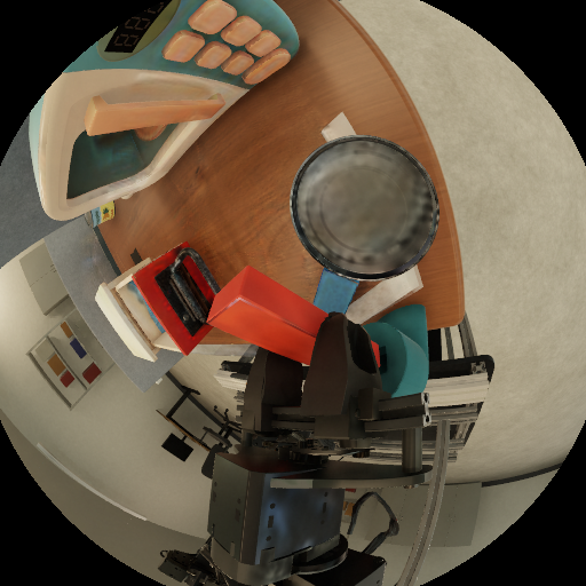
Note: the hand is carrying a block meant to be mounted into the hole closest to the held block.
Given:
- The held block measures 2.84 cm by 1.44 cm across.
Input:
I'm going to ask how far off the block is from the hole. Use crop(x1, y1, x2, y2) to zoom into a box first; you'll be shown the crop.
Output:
crop(160, 220, 450, 510)
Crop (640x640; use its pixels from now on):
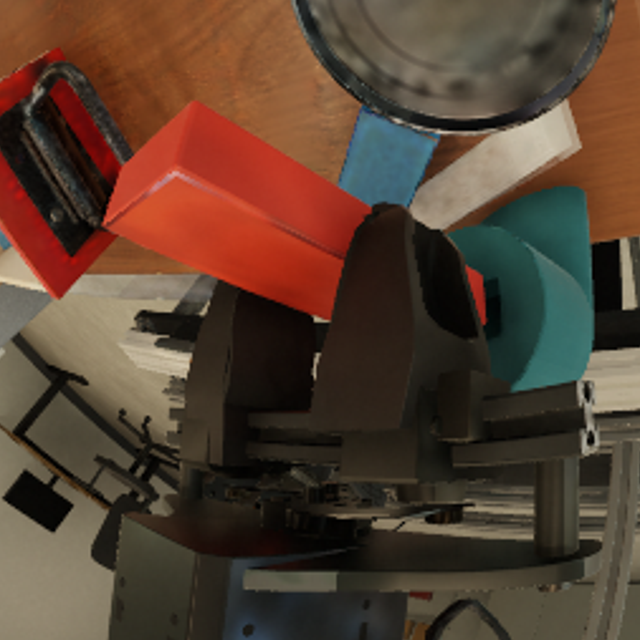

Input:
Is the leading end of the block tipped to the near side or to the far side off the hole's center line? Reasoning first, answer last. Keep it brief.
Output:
If it were straight, the block would be seen about 41° from end-on
It's seen about 36° from end-on
Its back end leans 41 - 36 = 5° to the near side, so its leading end points to the far side
So: far side

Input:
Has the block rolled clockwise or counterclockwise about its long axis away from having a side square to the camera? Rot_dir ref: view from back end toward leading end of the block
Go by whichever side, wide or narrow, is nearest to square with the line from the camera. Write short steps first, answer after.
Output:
Across its leading end, its midline runs from [439, 288] to [441, 337]
Square to the camera, that would run from [451, 288] to [428, 336]
So it's rolled about 33° counterclockwise
So: counterclockwise
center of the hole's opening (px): [454, 319]
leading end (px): [440, 312]
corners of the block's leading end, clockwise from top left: [398, 300], [483, 274], [488, 325], [398, 346]
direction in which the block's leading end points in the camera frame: [0.74, 0.45, 0.50]
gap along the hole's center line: 6.8 mm
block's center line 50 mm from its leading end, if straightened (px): [295, 250]
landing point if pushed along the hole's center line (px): [454, 318]
